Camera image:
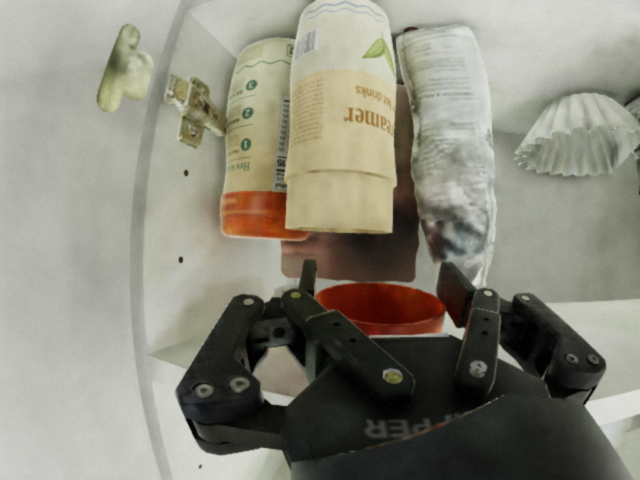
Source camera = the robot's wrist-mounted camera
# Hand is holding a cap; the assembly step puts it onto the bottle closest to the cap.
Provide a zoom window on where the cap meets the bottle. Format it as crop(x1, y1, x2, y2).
crop(290, 100, 630, 440)
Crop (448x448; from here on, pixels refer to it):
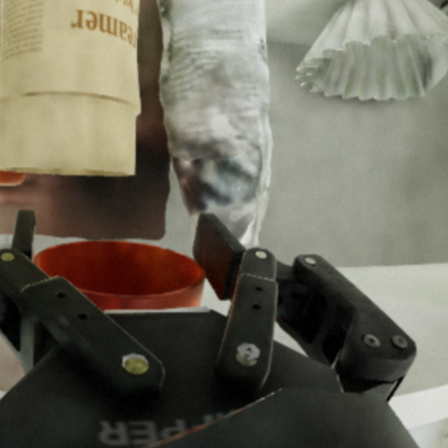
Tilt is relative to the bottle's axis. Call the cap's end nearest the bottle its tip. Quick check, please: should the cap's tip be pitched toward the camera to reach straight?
No
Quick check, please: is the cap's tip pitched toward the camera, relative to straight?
Yes
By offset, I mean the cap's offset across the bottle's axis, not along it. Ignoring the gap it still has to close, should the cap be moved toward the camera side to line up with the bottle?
No
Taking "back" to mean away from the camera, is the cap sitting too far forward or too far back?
too far forward
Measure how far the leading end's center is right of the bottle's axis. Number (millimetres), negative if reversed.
26.6
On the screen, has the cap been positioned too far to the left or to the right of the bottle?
It has been positioned too far to the right.
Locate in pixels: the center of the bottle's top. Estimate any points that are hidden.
(64, 172)
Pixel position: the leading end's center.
(119, 262)
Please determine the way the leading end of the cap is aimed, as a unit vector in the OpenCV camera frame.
[0.04, -0.99, -0.12]
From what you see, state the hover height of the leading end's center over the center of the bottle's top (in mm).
38.6 mm
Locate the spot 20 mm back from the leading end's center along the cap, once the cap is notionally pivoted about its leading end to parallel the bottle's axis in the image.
(116, 307)
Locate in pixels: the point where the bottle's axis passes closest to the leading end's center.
(61, 251)
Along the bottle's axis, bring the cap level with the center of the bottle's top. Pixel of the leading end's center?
(123, 171)
